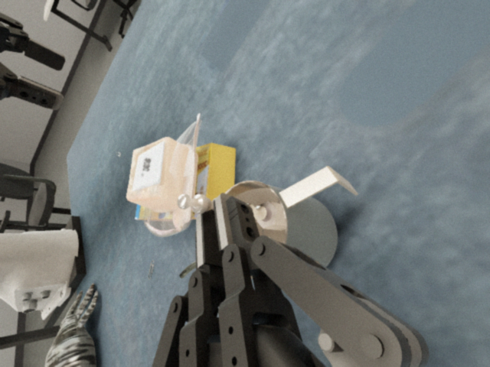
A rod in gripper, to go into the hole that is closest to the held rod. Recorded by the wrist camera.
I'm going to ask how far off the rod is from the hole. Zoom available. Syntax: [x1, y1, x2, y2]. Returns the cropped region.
[220, 150, 320, 250]
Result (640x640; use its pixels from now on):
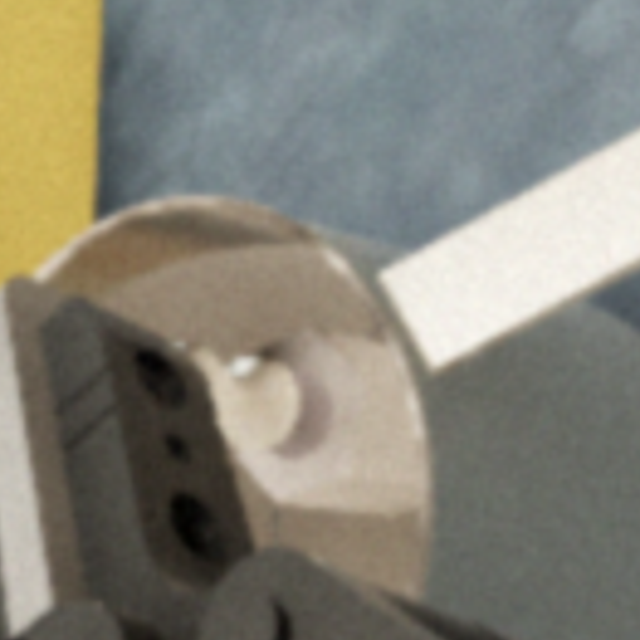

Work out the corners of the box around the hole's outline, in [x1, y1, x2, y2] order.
[256, 368, 332, 460]

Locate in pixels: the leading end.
(264, 403)

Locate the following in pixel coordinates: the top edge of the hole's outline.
(301, 368)

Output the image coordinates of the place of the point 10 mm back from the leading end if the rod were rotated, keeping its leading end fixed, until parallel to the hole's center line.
(217, 394)

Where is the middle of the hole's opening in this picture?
(293, 413)

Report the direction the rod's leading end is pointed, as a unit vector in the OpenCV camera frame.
[0.61, 0.18, 0.77]

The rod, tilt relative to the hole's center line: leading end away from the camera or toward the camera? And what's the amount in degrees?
2° away

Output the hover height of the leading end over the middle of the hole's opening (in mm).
13

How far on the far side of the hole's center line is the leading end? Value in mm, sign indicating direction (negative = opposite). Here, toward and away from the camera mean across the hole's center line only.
-4
